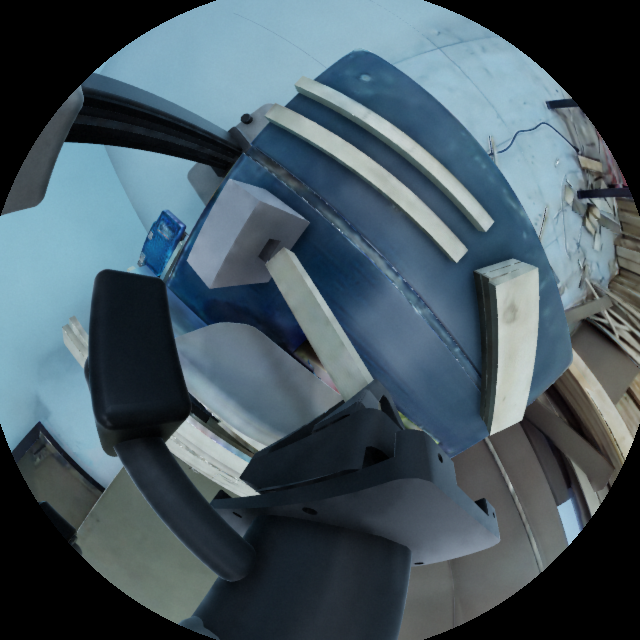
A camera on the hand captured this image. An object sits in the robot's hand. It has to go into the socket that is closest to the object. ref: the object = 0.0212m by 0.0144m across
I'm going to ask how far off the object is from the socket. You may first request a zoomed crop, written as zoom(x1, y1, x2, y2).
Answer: zoom(220, 200, 360, 340)
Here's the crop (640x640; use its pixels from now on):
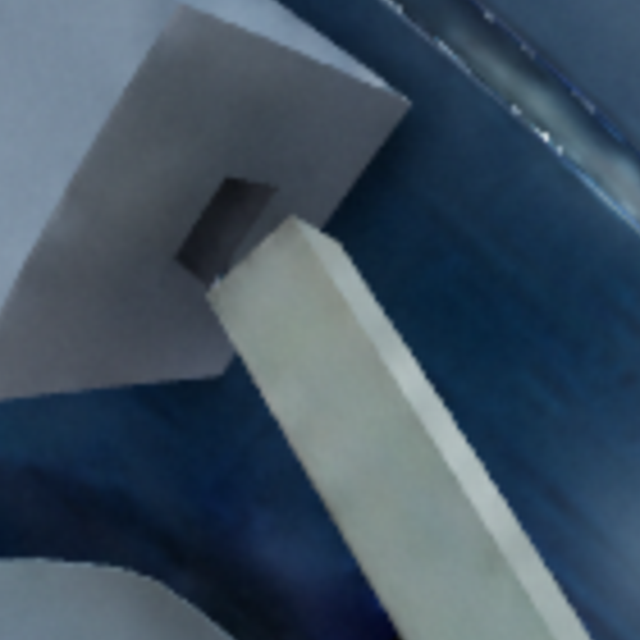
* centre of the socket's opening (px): (217, 236)
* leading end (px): (272, 266)
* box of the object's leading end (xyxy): [206, 212, 337, 317]
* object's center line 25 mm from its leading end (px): (332, 367)
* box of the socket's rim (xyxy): [154, 176, 279, 290]
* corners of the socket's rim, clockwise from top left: (226, 176), (279, 187), (209, 290), (154, 288)
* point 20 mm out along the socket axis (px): (288, 300)
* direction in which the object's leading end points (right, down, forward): [-0.49, -0.80, 0.35]
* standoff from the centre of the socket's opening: 15.2 mm
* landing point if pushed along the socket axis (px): (217, 218)

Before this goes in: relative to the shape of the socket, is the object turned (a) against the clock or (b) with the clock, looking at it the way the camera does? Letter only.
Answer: b

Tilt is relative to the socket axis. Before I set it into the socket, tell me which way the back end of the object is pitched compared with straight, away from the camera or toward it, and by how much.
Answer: Toward the camera by 14°

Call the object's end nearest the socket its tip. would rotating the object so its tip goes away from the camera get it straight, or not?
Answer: no

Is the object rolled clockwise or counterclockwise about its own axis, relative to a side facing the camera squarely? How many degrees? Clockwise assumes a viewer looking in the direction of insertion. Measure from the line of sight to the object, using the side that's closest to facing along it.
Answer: 21° counterclockwise

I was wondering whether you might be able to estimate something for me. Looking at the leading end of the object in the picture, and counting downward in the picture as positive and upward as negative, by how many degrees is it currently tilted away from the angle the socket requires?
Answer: -13°

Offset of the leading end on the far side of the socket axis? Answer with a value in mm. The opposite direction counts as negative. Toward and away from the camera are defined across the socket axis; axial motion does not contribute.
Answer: -4.6
